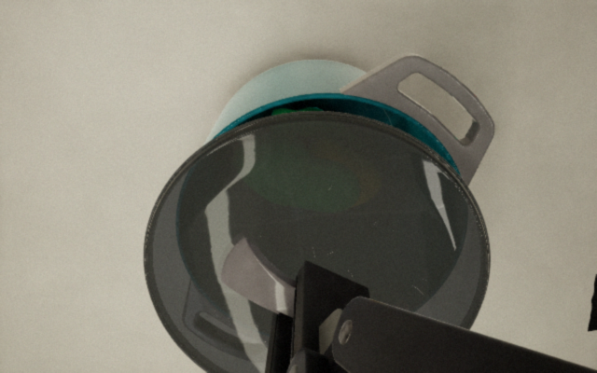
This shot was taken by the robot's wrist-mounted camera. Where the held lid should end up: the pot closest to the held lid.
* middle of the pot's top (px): (322, 237)
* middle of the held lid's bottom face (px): (314, 276)
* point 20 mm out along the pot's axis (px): (326, 269)
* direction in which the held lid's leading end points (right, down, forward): [0.04, -0.40, 0.92]
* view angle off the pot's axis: 33.3°
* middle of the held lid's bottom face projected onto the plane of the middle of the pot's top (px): (310, 234)

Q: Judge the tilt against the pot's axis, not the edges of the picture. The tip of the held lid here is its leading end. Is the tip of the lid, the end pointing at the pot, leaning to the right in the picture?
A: Yes

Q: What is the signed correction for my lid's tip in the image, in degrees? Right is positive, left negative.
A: -3.0°

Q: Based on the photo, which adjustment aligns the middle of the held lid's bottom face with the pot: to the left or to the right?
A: right

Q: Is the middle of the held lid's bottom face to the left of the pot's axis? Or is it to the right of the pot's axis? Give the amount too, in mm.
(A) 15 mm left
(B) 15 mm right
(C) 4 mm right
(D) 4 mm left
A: D

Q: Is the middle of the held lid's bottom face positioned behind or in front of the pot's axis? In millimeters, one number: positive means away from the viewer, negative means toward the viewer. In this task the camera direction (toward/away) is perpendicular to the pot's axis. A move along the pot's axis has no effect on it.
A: -2

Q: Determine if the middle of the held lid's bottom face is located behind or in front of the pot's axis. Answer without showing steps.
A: in front

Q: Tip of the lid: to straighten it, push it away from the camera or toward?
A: Toward
